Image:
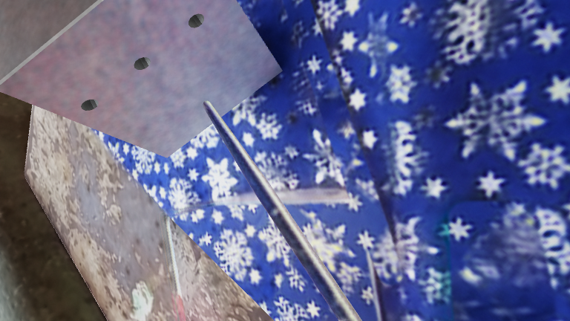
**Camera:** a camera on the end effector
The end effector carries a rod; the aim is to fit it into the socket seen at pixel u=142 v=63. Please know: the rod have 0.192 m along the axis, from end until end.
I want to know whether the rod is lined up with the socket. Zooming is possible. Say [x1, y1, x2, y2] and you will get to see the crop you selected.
[90, 0, 330, 240]
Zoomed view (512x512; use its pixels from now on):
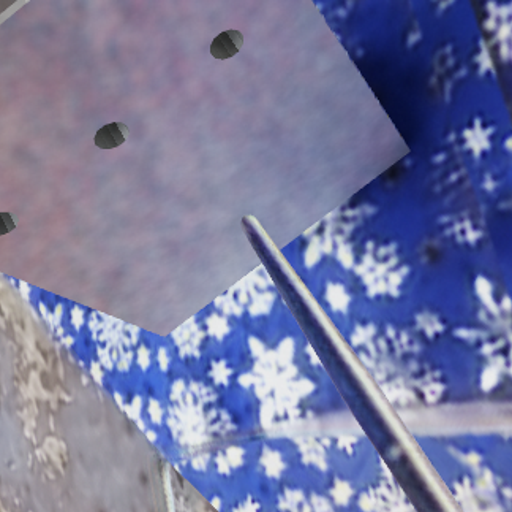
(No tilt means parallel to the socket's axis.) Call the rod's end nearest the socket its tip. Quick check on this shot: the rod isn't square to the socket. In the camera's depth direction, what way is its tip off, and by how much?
Toward the camera, 4°
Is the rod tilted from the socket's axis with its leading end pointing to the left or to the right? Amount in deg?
1° left
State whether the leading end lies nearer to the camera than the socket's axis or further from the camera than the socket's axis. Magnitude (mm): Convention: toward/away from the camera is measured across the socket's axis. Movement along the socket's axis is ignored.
0 mm
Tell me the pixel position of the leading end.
(243, 215)
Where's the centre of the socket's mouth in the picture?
(111, 135)
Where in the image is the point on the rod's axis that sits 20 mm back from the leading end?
(320, 332)
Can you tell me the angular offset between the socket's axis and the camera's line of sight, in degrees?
50
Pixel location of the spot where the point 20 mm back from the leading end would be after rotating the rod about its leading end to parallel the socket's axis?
(315, 330)
